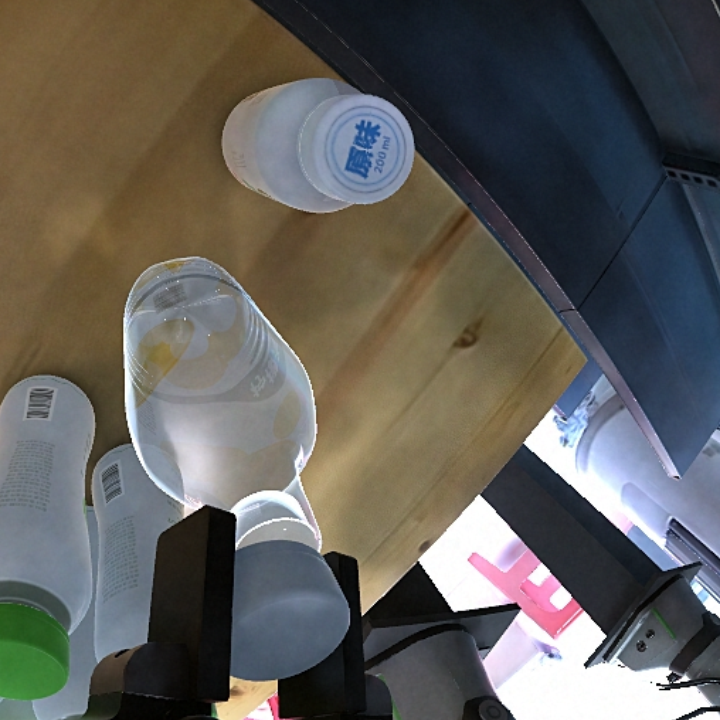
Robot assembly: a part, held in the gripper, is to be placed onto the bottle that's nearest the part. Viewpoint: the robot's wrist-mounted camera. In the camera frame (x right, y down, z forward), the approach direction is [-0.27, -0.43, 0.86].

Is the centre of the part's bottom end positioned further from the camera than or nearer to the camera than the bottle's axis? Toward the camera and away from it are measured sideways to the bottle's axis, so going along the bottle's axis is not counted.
nearer
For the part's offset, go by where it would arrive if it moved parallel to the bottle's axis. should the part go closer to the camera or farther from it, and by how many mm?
farther from the camera, 8 mm
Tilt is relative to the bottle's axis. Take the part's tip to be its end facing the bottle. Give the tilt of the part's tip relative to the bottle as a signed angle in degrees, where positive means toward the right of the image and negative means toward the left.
-2°
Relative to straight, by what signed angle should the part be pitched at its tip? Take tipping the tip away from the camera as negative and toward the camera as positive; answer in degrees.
+2°
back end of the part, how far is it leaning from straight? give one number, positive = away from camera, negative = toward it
-2°
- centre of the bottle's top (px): [275, 552]
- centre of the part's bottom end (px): [263, 590]
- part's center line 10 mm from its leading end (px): [276, 624]
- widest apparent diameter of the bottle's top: 97 px
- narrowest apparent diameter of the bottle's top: 66 px
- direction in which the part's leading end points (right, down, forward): [-0.29, -0.39, 0.87]
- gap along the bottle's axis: 17 mm
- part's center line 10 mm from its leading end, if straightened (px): [275, 625]
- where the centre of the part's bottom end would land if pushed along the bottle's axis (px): [245, 540]
